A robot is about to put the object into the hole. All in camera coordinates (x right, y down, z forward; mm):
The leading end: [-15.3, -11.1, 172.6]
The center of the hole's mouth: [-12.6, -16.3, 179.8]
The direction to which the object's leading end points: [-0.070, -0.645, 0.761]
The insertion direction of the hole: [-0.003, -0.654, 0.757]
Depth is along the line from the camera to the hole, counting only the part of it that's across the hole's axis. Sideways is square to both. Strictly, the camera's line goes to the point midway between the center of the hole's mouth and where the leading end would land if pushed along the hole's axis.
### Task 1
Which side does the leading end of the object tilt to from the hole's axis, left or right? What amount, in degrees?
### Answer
4° left
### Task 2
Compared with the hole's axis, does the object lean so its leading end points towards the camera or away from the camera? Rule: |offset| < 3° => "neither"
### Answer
neither
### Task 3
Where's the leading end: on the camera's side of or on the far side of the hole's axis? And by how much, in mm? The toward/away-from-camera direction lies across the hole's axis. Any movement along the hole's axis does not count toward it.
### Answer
0.5 mm to the camera's side
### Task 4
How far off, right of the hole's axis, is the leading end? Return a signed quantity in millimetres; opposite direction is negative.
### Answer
-2.8
